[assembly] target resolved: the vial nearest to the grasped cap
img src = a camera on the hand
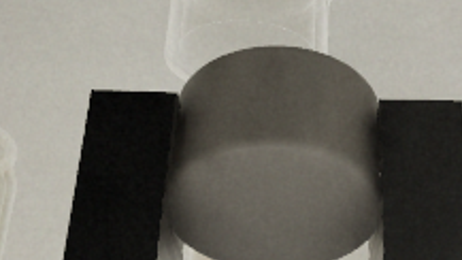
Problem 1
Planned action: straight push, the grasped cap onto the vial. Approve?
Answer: Not yet. Swing the grasped cap's back end 13° away from the viewer, pivoting on its leading end. Shift the grasped cap 3.5 mm to the left and 2.2 mm toward the viewer. Then slide it straight on.
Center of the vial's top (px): (246, 73)
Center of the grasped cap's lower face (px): (278, 111)
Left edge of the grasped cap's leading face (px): (175, 105)
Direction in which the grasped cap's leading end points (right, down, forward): [-0.01, -0.68, 0.74]
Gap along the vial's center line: 3.0 mm
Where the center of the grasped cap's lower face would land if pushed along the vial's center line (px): (280, 85)
